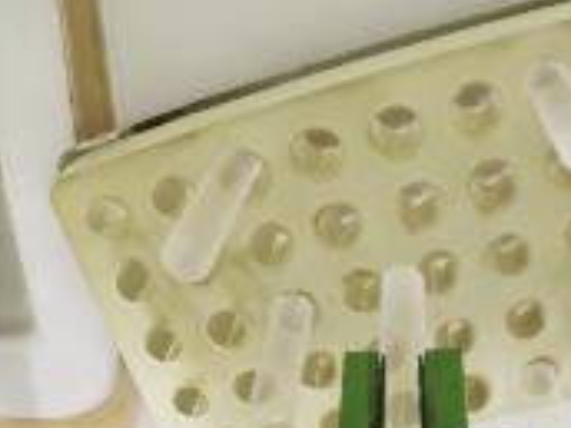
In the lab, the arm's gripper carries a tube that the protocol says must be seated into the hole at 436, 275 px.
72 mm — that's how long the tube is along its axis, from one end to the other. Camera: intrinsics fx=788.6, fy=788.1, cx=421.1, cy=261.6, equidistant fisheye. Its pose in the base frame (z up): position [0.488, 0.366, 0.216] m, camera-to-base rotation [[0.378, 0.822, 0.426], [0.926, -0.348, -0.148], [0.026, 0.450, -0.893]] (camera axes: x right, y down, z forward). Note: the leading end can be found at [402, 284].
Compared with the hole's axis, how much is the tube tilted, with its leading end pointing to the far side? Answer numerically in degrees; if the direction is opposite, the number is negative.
+1.1
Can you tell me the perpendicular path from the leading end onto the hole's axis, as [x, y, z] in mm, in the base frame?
[6.6, 7.3, 0.0]
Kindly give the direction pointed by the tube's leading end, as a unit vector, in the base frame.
[0.02, 0.00, -1.00]
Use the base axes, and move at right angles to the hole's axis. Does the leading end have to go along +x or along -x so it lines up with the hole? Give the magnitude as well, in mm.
6.6 mm +x
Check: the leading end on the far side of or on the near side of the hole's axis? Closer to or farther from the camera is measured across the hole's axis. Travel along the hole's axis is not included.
near side
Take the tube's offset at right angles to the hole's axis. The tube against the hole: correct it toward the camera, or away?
away
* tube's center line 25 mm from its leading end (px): [403, 334]
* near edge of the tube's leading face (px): [401, 265]
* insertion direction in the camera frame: [-0.03, -0.45, 0.89]
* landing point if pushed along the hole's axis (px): [402, 264]
